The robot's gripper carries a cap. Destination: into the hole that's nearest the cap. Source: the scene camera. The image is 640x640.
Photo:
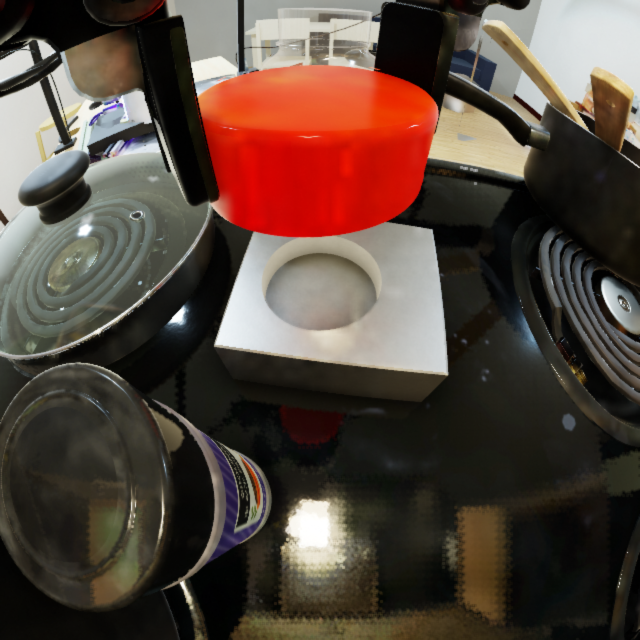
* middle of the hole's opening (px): [321, 277]
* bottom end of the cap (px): [313, 168]
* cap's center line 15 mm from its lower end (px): [313, 115]
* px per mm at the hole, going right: 2.2
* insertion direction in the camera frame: [-0.02, 0.52, 0.85]
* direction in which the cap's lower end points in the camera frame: [-0.01, 0.53, 0.85]
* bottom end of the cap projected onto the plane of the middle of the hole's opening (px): [312, 315]
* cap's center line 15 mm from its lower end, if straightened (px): [314, 116]
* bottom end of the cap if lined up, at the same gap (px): [327, 135]
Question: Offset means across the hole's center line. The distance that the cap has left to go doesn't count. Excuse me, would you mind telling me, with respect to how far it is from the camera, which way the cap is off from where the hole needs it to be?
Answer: Too near the camera
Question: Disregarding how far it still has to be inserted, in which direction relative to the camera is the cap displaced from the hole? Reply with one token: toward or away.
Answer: toward
